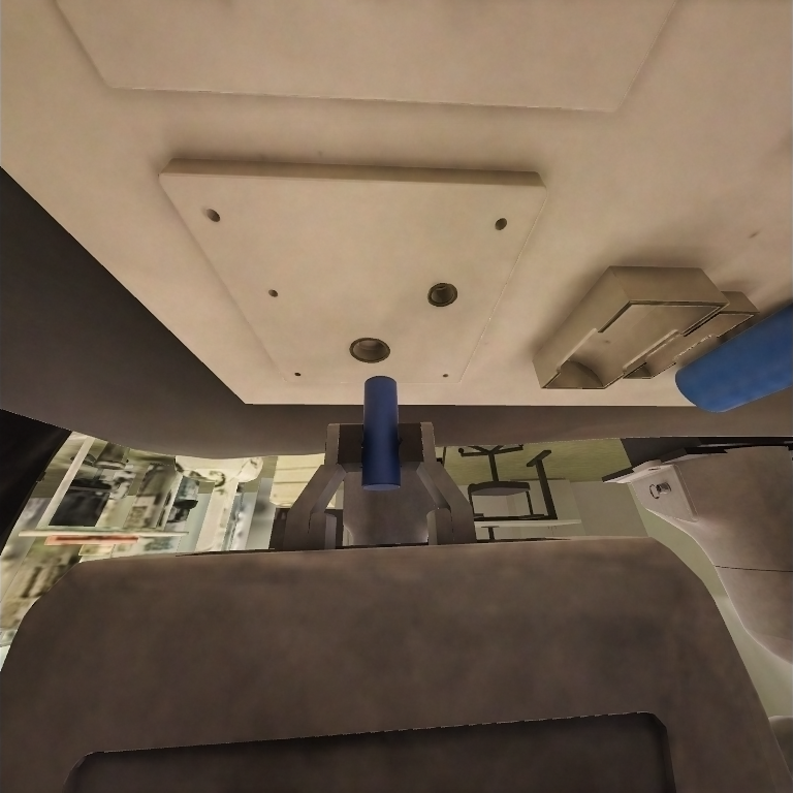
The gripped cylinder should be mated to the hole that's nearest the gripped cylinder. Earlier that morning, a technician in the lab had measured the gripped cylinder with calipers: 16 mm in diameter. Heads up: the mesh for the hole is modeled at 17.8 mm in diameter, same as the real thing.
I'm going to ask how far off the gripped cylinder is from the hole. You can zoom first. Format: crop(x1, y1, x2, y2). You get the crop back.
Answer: crop(250, 330, 450, 530)
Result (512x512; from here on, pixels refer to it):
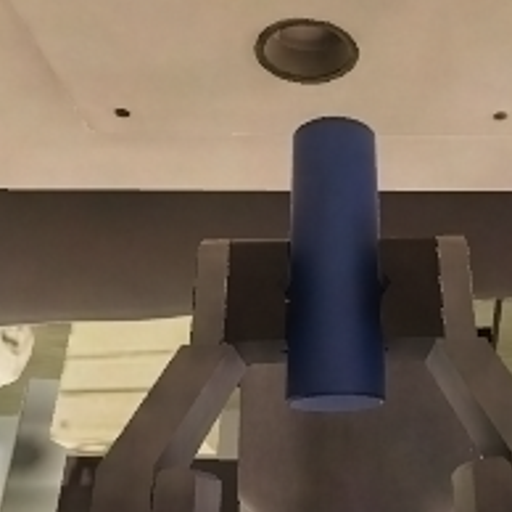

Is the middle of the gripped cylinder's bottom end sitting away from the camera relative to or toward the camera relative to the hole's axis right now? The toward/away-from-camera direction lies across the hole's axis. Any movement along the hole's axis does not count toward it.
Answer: Toward

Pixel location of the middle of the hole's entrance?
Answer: (307,53)

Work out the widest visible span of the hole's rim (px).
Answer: 86 px

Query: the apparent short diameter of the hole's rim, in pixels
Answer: 53 px

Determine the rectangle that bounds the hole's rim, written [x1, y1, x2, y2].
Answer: [264, 25, 349, 79]

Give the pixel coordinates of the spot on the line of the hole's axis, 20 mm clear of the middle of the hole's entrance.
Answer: (303,136)

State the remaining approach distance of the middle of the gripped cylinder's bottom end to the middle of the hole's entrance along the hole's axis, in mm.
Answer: 21 mm

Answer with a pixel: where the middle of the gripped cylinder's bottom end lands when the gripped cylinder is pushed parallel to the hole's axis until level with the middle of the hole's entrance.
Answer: (335,49)

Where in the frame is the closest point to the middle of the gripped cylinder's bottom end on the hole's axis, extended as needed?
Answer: (303,141)

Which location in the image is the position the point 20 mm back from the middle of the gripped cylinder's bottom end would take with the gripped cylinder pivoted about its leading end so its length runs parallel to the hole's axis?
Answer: (332,233)
